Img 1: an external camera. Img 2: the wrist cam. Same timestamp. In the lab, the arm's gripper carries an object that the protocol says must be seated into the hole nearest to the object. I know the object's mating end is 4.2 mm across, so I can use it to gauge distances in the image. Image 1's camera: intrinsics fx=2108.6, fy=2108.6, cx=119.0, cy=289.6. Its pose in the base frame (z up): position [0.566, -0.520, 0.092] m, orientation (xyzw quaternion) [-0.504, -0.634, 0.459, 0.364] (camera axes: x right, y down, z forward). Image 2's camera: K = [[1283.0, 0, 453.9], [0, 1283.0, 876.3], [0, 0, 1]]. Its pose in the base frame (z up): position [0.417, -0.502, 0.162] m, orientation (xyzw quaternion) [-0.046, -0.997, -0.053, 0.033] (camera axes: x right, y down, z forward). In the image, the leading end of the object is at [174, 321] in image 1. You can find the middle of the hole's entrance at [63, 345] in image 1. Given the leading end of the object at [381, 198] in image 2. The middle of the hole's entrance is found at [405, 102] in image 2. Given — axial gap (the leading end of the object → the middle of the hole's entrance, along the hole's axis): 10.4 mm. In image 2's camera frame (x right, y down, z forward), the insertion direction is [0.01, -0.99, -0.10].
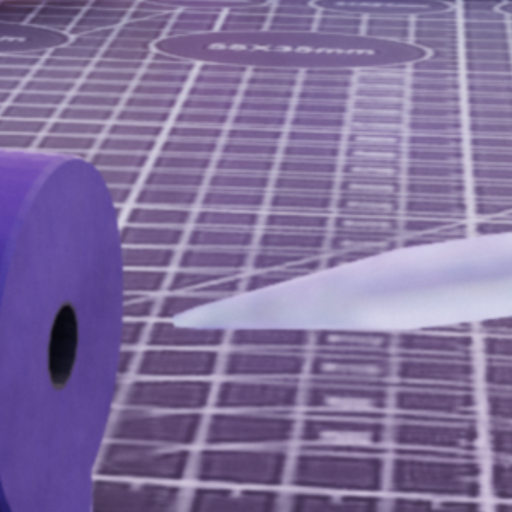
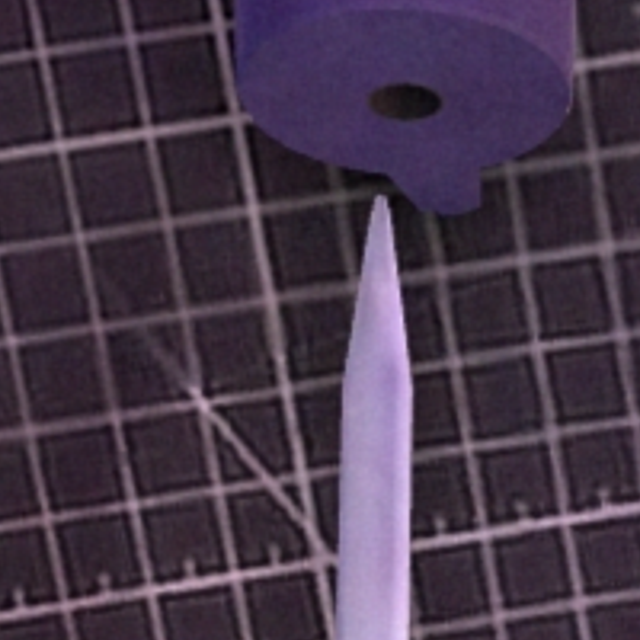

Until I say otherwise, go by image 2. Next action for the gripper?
Tilt the object's back end 14° further from the camera, pivoting on its leading end. Shift the object 2.2 mm to the right and 4.1 mm further from the camera. Then push it straight in.
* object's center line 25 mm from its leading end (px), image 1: [480, 278]
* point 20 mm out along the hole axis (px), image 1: [297, 372]
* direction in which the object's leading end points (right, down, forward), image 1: [-0.91, 0.13, 0.39]
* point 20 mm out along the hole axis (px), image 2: [404, 321]
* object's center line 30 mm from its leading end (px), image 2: [375, 505]
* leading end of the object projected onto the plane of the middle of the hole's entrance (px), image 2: [381, 79]
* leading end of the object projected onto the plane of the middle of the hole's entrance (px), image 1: [52, 307]
